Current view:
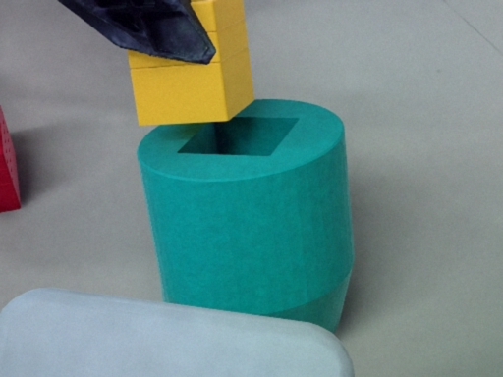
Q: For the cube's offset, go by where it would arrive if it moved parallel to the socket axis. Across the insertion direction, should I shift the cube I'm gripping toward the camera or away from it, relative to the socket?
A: I should shift it toward the camera.

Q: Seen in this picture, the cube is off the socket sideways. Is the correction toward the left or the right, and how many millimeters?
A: Toward the right, 13.0 mm

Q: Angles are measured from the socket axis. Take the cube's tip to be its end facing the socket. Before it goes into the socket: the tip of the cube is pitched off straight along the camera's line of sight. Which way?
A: Toward the lens

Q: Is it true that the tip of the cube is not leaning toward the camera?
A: No
